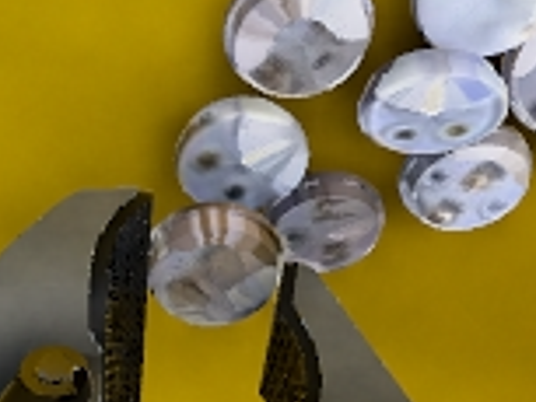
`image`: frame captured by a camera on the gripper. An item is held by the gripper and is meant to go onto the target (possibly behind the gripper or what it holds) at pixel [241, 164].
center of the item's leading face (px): [212, 256]
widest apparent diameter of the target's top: 135 px
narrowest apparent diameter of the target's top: 100 px
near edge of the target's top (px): [236, 111]
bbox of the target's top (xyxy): [175, 112, 309, 212]
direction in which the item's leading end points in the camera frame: [-0.01, -0.63, 0.78]
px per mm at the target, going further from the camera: 3.9
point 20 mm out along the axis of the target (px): [252, 238]
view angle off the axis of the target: 41 deg
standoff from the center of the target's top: 18 mm
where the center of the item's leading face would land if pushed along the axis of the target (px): [205, 191]
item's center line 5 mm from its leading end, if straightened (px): [214, 276]

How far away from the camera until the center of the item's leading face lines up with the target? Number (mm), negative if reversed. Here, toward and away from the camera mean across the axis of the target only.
-6

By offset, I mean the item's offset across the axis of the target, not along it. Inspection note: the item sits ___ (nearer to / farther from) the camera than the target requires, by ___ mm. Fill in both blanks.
Farther from, 6 mm

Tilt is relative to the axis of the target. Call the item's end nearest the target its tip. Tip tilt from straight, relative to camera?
9° away from the camera.
